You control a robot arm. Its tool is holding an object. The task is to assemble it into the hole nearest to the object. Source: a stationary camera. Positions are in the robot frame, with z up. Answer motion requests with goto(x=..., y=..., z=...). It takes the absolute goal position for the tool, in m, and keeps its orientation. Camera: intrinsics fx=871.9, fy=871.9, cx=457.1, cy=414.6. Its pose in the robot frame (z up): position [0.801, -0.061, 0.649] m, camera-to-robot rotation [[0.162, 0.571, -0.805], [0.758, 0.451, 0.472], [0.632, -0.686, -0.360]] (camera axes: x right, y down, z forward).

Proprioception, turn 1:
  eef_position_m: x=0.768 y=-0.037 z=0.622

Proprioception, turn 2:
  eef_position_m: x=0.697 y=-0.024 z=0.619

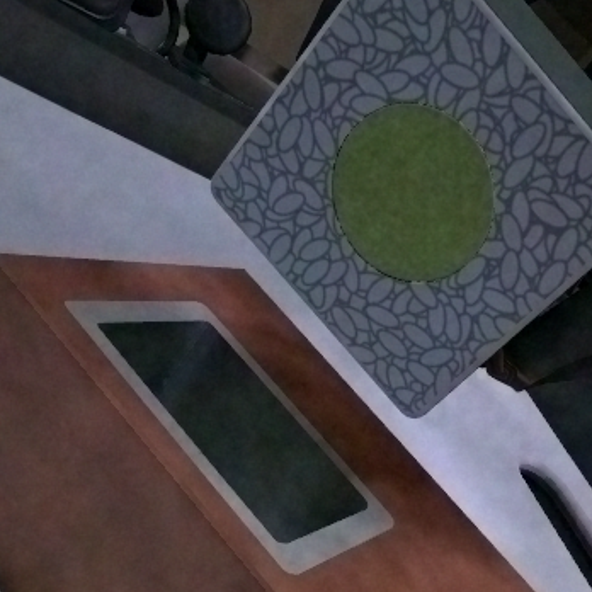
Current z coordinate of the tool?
0.619 m
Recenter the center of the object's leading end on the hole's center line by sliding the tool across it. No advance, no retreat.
goto(x=0.697, y=-0.024, z=0.619)
